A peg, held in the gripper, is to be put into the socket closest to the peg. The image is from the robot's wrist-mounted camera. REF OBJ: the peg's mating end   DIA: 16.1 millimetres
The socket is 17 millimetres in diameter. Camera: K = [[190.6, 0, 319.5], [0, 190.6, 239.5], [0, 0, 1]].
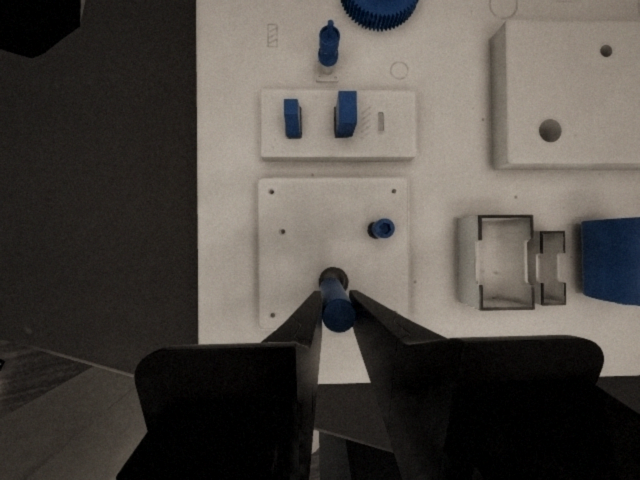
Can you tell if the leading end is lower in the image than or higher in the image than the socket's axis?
lower
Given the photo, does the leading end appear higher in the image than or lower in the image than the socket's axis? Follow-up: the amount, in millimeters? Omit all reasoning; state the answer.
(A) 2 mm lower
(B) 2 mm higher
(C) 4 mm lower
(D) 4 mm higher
C
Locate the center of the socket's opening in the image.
(333, 282)
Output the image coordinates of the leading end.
(330, 288)
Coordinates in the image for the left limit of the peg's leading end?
(319, 288)
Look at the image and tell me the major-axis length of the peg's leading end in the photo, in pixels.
22 px
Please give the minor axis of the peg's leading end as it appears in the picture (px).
22 px
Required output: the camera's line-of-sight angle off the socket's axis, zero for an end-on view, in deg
13°
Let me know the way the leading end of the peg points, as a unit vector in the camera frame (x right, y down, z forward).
[-0.02, 0.00, 1.00]
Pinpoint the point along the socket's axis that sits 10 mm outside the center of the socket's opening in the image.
(335, 285)
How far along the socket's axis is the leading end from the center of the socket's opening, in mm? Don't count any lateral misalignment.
Unclear when looking along the axis: probably 0 to 8 mm. A look from the side would settle it.
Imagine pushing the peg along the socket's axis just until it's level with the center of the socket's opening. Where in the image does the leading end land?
(330, 287)
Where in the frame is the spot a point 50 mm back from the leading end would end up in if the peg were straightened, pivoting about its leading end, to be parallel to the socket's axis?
(339, 314)
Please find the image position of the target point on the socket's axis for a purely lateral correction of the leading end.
(333, 282)
